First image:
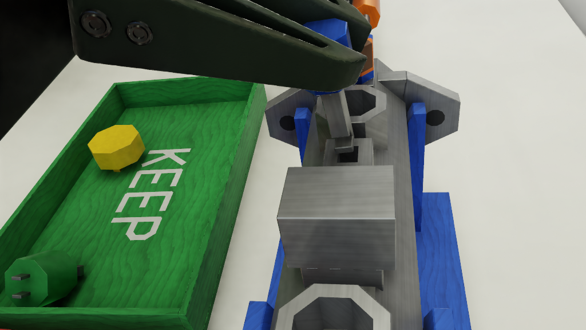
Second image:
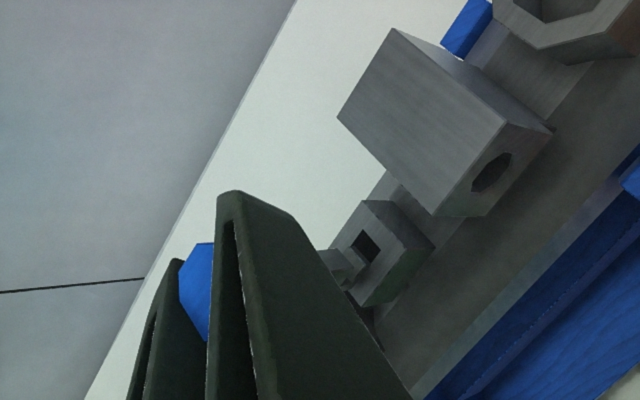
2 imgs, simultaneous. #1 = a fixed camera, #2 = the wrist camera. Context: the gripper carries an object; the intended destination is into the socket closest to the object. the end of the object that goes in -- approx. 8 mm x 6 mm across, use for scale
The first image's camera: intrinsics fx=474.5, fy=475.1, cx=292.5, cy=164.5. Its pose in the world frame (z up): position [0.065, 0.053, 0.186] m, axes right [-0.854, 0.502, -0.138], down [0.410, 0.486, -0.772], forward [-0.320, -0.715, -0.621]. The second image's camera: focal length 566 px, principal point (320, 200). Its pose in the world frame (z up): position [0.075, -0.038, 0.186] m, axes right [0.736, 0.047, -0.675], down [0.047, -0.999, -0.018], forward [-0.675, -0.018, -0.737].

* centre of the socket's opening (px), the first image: (347, 154)
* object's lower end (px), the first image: (345, 145)
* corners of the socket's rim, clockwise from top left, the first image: (338, 146), (358, 145), (357, 162), (336, 162)
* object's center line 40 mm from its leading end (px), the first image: (319, 38)
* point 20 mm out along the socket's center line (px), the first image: (343, 102)
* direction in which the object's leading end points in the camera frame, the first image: [0.25, 0.72, 0.65]
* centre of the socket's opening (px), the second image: (361, 253)
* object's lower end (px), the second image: (352, 267)
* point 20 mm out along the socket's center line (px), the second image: (297, 258)
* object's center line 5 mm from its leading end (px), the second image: (340, 269)
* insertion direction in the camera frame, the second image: [0.68, 0.02, 0.74]
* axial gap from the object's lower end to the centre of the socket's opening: 1.3 mm
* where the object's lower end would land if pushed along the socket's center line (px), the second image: (356, 267)
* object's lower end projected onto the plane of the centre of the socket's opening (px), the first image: (345, 148)

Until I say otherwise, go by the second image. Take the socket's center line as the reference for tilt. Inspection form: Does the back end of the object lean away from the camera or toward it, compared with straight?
The back end leans 6.9° toward the camera.

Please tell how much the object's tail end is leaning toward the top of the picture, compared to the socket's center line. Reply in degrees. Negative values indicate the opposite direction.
-2.1

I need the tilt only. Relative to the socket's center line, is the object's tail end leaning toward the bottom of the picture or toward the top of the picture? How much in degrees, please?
down, 2.1 degrees

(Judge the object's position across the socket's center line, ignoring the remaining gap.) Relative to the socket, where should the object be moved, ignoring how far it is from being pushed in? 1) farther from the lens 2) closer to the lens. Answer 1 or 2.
2

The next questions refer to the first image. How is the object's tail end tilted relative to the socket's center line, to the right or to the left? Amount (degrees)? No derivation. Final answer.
left, 6.5 degrees

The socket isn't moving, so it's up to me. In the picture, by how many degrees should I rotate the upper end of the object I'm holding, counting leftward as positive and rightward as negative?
-6.5°
